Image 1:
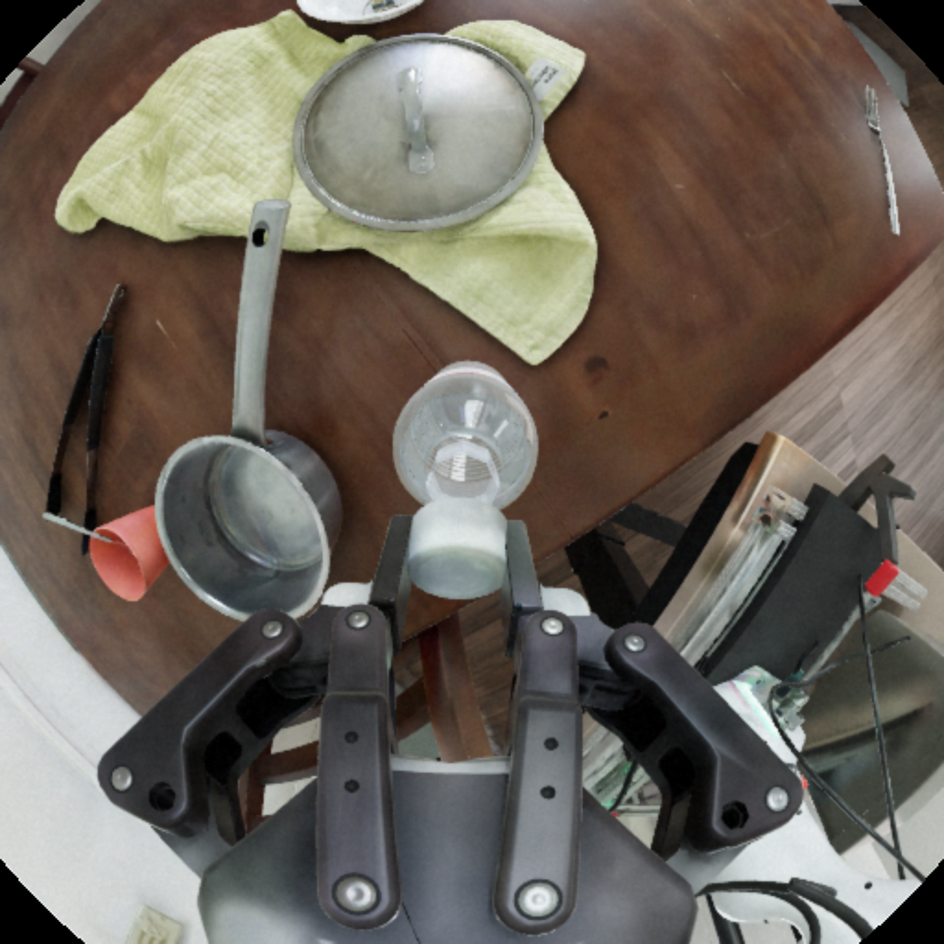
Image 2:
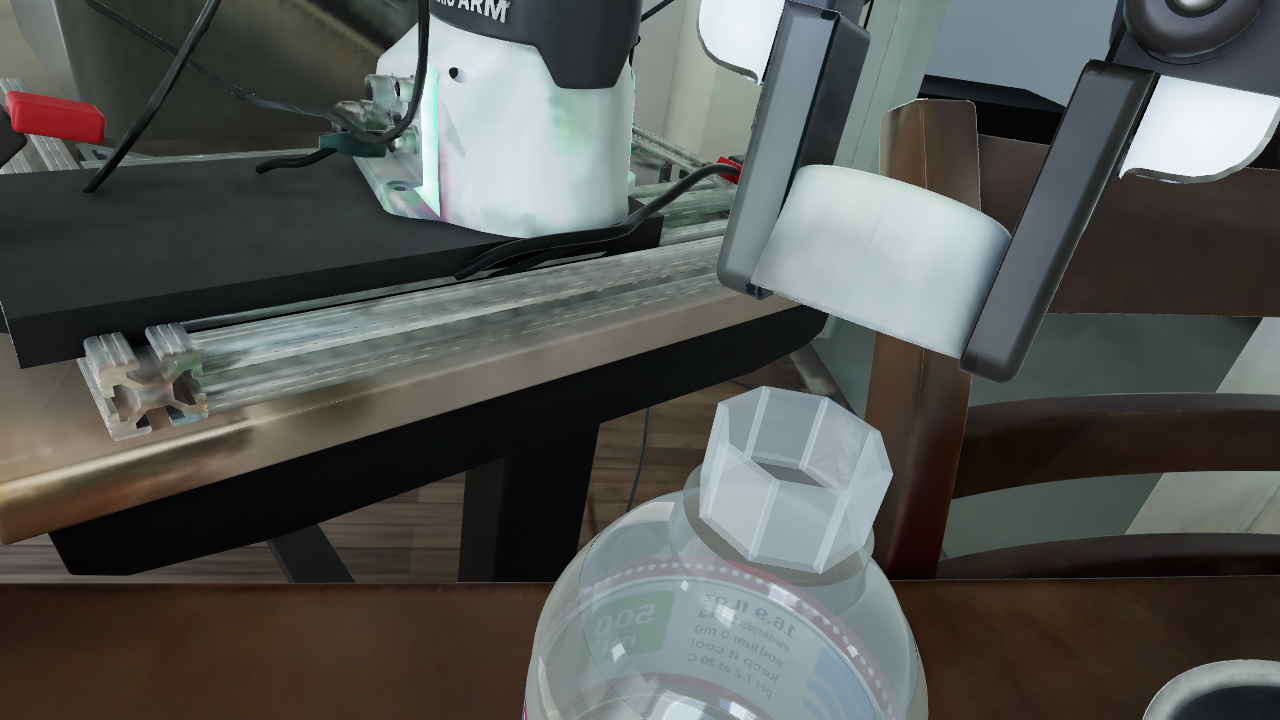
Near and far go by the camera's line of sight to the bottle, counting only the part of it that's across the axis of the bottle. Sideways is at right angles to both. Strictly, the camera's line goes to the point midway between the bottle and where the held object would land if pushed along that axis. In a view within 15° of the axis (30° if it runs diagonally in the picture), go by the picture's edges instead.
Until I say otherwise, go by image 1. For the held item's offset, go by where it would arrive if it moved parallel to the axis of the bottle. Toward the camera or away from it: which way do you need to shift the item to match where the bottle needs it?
Toward

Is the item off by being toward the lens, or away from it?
Away from the lens, 9.4 mm.

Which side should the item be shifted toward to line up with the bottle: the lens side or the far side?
the lens side

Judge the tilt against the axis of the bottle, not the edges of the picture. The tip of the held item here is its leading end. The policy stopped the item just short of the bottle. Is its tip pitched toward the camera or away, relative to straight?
Its tip is pitched toward the camera.

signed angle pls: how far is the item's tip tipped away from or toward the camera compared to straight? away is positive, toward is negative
-25.4°

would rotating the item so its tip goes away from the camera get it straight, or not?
yes
